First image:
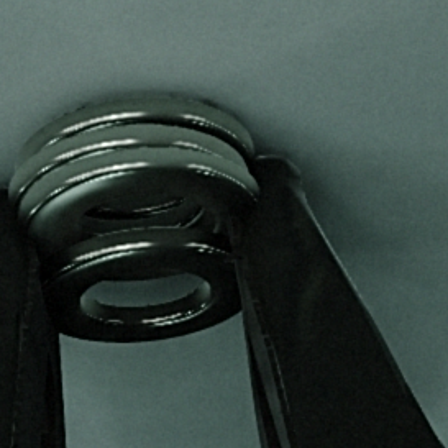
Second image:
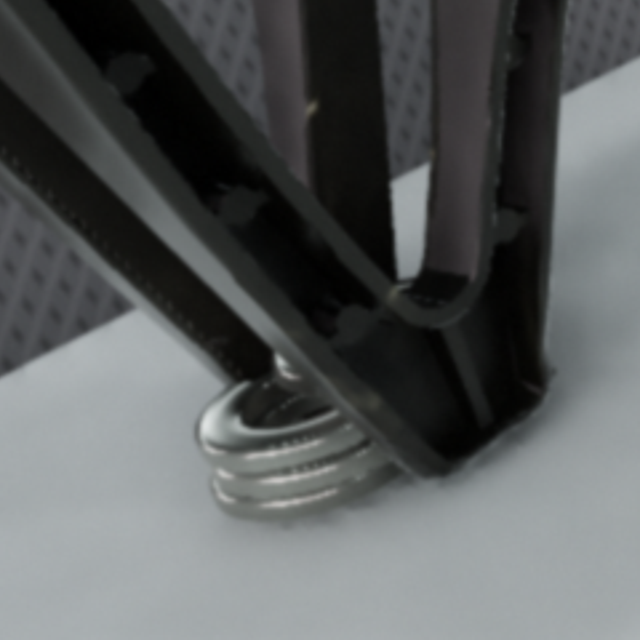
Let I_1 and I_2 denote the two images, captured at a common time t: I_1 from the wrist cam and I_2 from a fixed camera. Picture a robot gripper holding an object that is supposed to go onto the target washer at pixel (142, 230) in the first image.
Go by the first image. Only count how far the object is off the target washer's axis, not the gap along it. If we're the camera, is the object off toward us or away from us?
away from us
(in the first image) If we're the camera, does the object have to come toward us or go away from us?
toward us
